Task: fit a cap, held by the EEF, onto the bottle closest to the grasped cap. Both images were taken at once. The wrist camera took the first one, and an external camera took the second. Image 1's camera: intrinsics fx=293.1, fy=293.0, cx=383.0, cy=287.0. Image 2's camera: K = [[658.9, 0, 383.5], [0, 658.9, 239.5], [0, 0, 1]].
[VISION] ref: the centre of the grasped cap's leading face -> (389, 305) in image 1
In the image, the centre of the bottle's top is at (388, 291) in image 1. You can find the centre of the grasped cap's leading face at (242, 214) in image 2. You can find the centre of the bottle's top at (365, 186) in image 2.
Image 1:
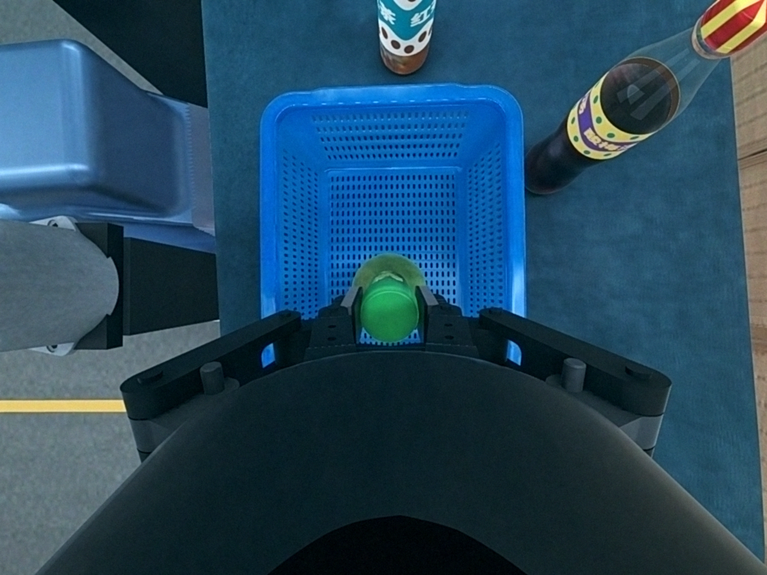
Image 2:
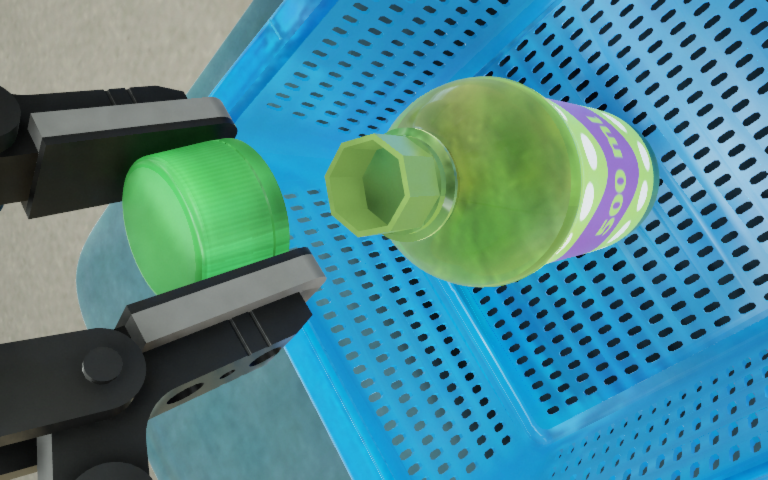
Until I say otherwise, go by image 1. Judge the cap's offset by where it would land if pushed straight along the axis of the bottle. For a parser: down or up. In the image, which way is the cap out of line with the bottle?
down

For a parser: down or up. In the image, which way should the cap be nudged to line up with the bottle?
up

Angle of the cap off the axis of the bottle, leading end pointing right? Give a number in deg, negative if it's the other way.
-1.5

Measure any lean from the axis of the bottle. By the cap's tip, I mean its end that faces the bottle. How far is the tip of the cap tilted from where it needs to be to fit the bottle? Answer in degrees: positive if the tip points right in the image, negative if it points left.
-1.5°

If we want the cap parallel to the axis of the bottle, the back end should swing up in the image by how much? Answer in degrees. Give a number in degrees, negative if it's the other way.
+15.7

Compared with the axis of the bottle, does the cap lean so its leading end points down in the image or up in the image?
up

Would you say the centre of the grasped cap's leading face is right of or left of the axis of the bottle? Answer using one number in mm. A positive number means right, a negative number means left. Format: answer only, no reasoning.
+1

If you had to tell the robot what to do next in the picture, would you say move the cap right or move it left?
I'd say move it left.

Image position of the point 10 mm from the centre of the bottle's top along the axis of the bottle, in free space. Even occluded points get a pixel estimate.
(387, 291)

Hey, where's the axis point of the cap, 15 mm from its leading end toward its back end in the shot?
(389, 314)

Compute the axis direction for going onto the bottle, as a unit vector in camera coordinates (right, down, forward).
[0.03, 0.01, 1.00]

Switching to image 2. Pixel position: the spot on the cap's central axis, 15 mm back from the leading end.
(174, 232)

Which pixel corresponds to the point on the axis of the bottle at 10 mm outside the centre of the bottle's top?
(340, 186)

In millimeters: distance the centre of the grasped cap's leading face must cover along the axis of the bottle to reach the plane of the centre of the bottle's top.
36 mm

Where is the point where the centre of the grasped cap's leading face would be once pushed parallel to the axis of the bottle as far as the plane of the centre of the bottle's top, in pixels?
(348, 206)

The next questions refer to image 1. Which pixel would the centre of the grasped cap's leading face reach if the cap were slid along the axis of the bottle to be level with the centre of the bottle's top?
(389, 302)

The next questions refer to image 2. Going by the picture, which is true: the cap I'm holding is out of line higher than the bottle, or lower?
lower

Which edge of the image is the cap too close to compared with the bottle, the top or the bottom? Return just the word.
bottom

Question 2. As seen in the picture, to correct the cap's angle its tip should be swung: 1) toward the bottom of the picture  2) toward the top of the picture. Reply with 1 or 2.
1
